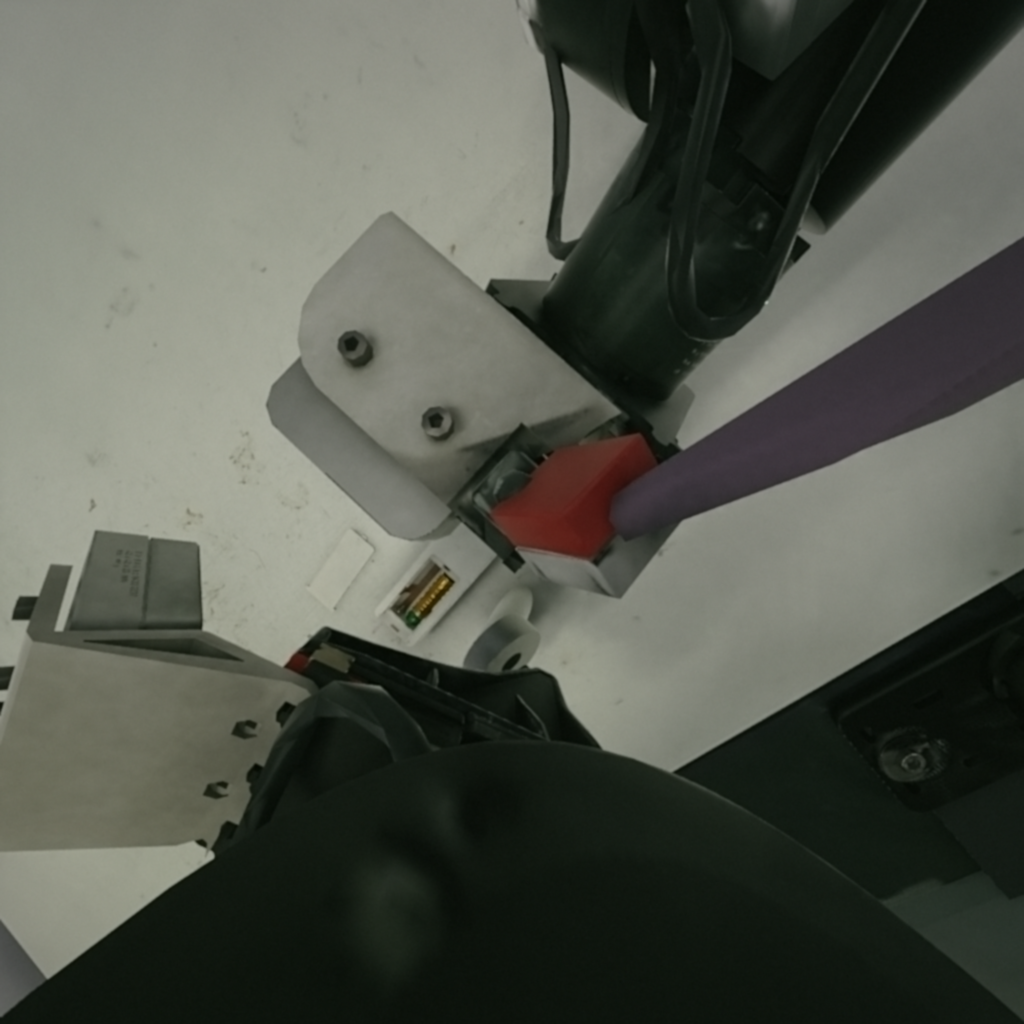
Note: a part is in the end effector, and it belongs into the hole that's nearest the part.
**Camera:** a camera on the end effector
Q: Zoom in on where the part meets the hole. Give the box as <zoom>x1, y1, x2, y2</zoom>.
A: <zoom>440, 600, 540, 700</zoom>
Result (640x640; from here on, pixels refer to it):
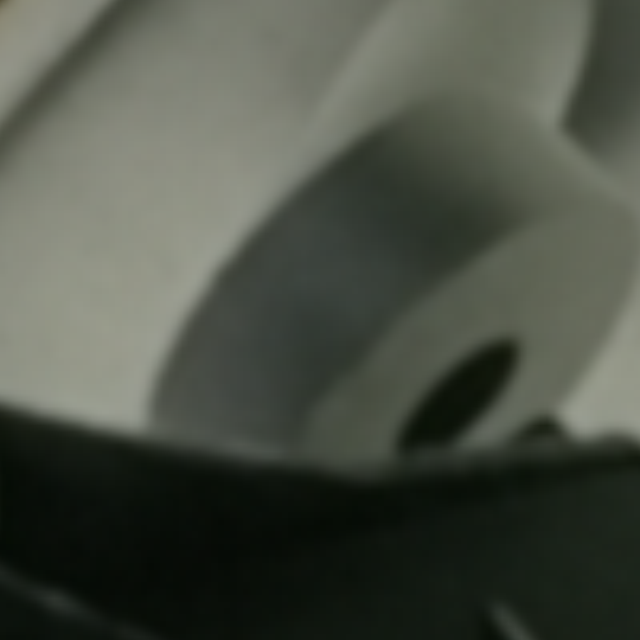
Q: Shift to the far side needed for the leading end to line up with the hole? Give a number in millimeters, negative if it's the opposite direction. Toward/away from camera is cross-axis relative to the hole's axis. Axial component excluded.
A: 9.0
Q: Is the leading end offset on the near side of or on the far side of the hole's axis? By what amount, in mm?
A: 9.0 mm to the near side
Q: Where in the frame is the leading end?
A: [502, 448]
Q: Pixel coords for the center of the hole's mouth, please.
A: [457, 403]
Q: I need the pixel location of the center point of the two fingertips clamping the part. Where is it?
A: [521, 505]
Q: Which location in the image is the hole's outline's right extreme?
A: [518, 342]
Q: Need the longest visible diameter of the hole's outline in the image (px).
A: 171
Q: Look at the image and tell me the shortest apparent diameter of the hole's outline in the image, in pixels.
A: 58
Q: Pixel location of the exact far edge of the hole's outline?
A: [476, 424]
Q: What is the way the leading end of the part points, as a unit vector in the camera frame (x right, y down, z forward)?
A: [-0.66, -0.52, 0.54]
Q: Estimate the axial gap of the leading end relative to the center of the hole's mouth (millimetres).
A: 8.4
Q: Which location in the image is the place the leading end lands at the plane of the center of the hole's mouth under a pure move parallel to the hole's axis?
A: [434, 372]
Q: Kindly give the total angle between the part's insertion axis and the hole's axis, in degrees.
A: 0.9
